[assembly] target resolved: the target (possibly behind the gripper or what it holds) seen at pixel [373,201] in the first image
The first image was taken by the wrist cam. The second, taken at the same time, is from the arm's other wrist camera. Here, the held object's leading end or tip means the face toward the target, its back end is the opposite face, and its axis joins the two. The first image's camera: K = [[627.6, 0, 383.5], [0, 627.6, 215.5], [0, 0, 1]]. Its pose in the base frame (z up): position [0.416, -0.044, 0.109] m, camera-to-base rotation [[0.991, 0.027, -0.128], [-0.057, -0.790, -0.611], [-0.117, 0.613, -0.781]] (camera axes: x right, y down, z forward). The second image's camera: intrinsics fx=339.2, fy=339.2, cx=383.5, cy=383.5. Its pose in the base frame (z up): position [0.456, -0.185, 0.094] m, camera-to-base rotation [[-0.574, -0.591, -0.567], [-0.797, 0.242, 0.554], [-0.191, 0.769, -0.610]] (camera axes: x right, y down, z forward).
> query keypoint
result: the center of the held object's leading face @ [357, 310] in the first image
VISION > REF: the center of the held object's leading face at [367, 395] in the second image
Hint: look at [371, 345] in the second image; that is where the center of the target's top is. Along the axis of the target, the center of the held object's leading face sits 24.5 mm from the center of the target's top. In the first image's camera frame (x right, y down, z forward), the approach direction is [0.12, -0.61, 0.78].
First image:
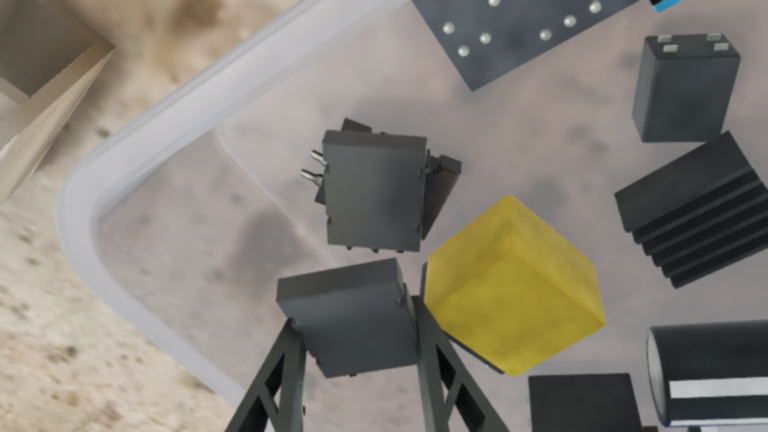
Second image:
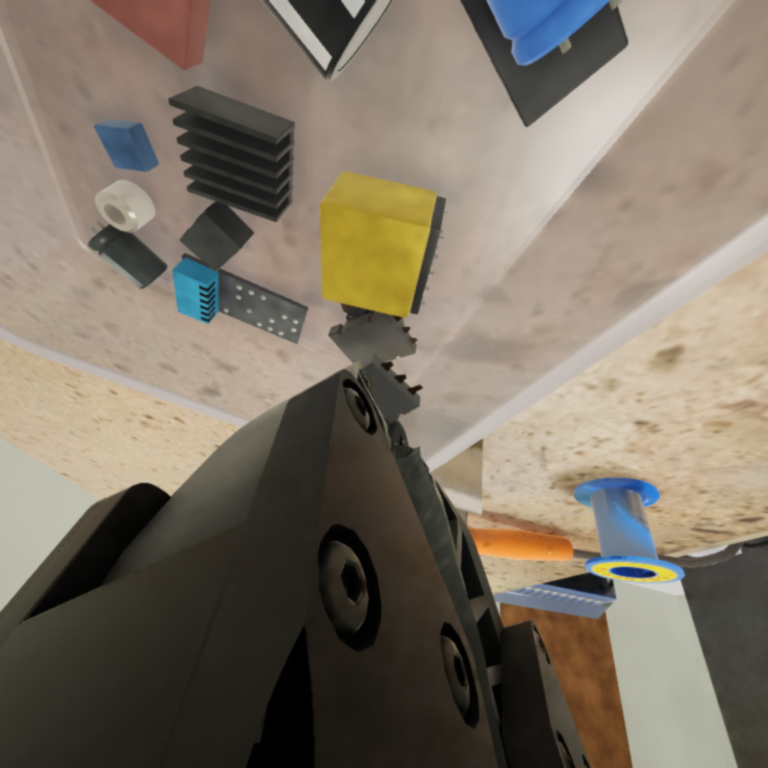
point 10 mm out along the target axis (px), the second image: [364, 365]
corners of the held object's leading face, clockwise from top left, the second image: [317, 395], [374, 352], [420, 395], [361, 430]
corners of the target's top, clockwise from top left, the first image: [321, 141], [426, 149], [419, 254], [327, 245]
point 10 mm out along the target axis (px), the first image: [366, 233]
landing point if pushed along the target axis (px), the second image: [383, 340]

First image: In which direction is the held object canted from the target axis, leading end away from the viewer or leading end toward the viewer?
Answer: toward

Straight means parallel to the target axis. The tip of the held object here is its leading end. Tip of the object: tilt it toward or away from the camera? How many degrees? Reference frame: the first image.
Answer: Away, 8°
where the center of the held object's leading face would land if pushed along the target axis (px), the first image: [375, 222]

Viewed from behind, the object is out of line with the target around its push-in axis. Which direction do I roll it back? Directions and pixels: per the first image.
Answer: Clockwise

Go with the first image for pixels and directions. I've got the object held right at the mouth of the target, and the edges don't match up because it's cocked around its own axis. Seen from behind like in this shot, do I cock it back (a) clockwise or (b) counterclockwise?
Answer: a

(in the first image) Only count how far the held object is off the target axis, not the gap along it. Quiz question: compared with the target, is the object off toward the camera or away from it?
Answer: Away from it

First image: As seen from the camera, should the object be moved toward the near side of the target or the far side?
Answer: near

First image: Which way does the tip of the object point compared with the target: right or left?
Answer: Left

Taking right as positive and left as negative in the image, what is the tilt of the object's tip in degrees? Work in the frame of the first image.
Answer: -10°
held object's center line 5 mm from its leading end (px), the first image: [358, 335]

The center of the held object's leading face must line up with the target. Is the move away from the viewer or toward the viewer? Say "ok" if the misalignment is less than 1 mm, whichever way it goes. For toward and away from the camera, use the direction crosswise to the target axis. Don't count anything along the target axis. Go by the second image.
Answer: away

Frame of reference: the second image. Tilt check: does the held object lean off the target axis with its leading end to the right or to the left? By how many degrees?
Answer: 0 degrees
